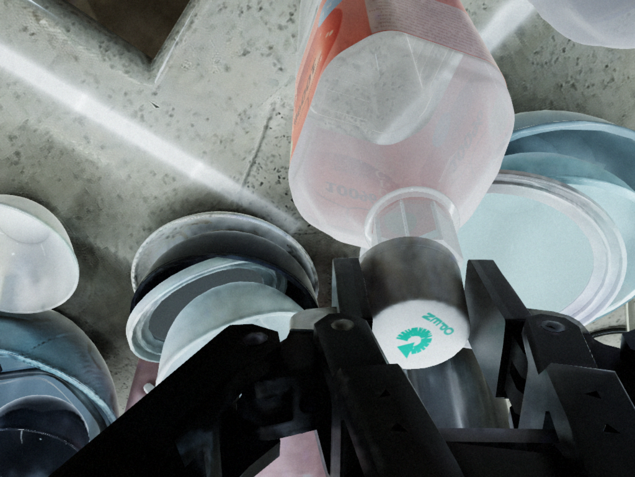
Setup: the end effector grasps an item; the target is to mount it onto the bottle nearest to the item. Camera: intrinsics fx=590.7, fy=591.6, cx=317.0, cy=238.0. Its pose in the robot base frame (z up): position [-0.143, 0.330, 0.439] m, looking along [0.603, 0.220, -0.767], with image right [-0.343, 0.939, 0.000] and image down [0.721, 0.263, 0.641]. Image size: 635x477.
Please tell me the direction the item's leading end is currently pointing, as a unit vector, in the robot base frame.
[0.00, 0.00, -1.00]
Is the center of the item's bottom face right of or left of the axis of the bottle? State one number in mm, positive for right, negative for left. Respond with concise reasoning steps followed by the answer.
Leading end at (404, 277), bottle at (418, 271)
Gap along the axis ≈ 5.6 mm
Pushed straight on, it lands at (402, 265)
Its miss has a component of 14.9 px left
Scale that way ≈ 3.25 px/mm
Offset = 14.9 / 3.25 = 4.6 mm
Answer: -4.6
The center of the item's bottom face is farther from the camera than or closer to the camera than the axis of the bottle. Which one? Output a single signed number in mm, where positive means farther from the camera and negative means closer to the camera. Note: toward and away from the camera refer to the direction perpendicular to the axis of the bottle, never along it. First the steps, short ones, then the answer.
Leading end at (404, 277), bottle at (418, 271)
Gap along the axis ≈ 5.6 mm
Pushed straight on, it lands at (402, 265)
Its miss has a component of 8.9 px closer to the camera
Scale that way ≈ 2.34 px/mm
Offset = 8.9 / 2.34 = 3.8 mm
Answer: -3.8
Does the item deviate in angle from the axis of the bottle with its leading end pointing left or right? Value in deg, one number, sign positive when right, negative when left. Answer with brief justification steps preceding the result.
Leading end at (404, 277)
20 mm back along its center line: (412, 327)
If it were straight, that would be at (412, 327)
The difference has a component of 0.1 px right
At about 3.65 px/mm, that's 0.1 / 3.65 = 0.0 mm
Its tail end leans asin(0.0 / 20) = 0° that way
Answer: 0
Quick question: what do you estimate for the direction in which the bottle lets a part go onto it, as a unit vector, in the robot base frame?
[0.00, 0.00, -1.00]
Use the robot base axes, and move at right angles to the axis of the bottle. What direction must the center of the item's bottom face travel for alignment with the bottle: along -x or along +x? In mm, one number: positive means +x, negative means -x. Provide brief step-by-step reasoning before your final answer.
Move right ≈ 4.6 mm, along [-0.55, 0.84, 0.00]
Move farther from the camera ≈ 3.8 mm, along [0.84, 0.55, 0.00]
x: 4.6 × -0.55 + 3.8 × 0.84 = 0.7 mm
Answer: 0.7
